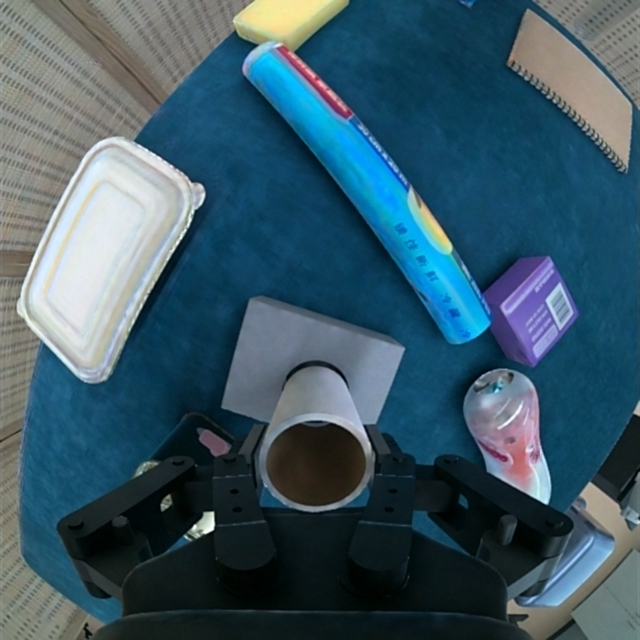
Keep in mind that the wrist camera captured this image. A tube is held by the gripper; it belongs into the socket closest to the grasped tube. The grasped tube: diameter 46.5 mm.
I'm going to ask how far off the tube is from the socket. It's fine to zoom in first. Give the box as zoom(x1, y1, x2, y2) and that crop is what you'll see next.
zoom(190, 320, 410, 540)
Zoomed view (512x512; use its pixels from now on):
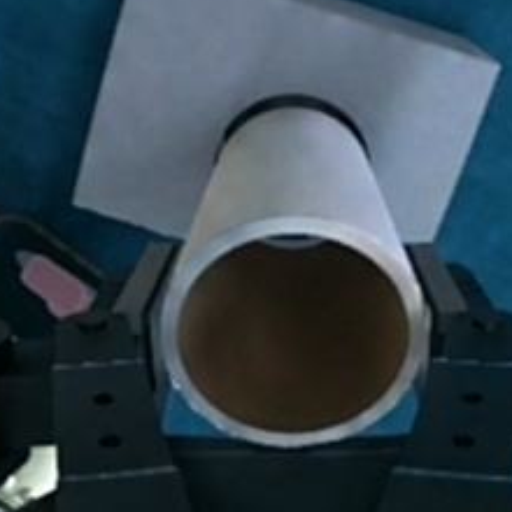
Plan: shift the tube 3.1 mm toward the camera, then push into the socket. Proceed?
No. Swing the tube's back end 5.1° away from the camera, pivoting on its leading end. Then make that move, and push it straight in.
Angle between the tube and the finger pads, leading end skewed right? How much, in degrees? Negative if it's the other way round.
-0.2
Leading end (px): (292, 185)
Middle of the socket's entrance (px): (291, 169)
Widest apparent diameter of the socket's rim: 156 px
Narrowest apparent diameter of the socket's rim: 146 px
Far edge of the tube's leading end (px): (292, 257)
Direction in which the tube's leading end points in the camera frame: [-0.01, -0.03, 1.00]
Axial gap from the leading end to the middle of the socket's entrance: 4.7 mm
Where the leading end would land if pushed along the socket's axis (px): (292, 179)
